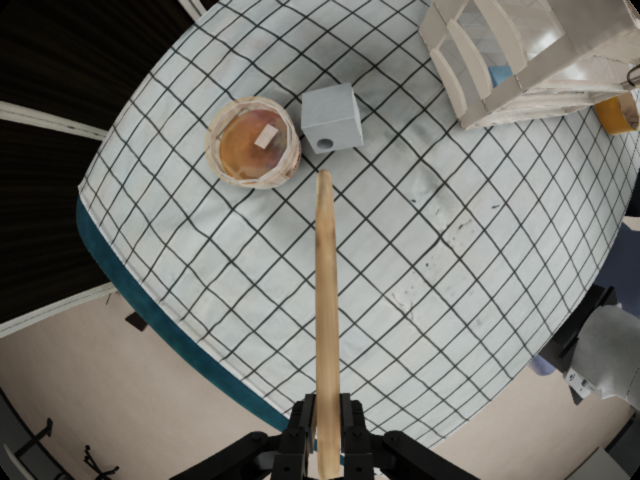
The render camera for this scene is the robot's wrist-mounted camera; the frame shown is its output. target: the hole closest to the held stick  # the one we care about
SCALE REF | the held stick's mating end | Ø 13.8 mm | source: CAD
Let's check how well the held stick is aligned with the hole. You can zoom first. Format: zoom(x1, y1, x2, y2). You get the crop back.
zoom(270, 110, 410, 250)
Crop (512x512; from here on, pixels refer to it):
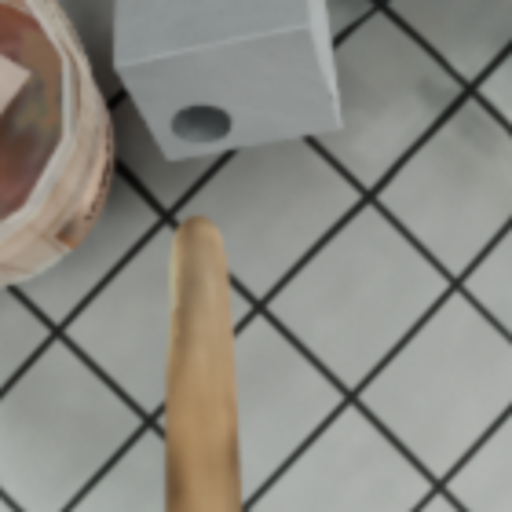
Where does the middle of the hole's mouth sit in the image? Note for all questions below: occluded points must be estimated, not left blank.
(201, 124)
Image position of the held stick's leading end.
(197, 223)
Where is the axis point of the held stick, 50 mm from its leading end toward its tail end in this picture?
(202, 428)
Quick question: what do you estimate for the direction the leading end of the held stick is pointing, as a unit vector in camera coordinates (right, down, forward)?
[-0.01, -0.94, 0.35]
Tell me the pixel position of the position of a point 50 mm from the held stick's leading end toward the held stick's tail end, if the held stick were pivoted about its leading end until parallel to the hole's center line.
(201, 431)
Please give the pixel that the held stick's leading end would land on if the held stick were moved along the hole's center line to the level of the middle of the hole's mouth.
(195, 122)
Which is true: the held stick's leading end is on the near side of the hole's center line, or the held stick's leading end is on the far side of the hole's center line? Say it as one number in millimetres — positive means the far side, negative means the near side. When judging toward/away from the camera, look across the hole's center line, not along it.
-0.8
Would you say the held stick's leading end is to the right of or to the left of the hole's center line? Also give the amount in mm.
Left, 1.5 mm
